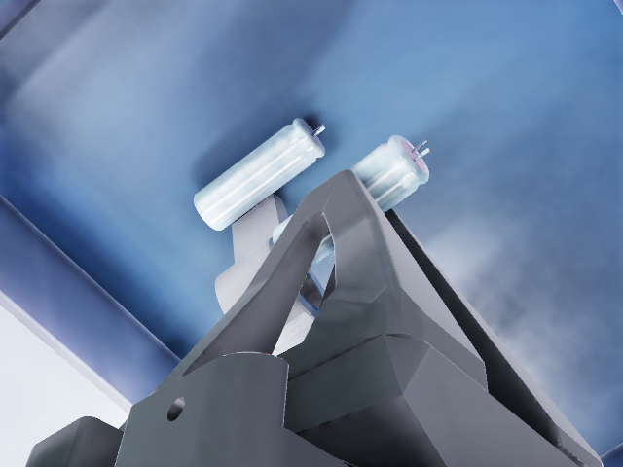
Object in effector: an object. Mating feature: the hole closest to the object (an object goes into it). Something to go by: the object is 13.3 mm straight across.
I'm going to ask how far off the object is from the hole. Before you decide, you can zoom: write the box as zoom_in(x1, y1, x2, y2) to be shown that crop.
zoom_in(160, 80, 440, 360)
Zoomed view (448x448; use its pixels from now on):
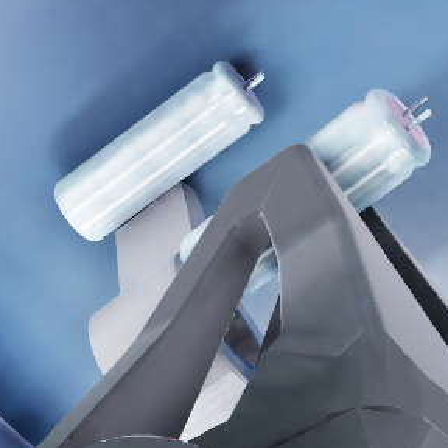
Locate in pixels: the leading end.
(206, 273)
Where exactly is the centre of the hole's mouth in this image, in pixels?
(230, 323)
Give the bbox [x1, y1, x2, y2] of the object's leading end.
[177, 238, 235, 308]
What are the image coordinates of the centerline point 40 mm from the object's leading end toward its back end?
(402, 123)
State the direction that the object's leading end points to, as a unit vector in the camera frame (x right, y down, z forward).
[-0.73, 0.56, 0.39]
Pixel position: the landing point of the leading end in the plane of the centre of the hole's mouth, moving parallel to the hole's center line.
(198, 279)
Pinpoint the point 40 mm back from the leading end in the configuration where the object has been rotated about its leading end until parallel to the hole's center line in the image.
(410, 122)
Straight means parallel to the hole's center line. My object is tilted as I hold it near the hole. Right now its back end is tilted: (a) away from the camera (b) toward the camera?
b
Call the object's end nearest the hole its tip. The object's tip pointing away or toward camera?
away
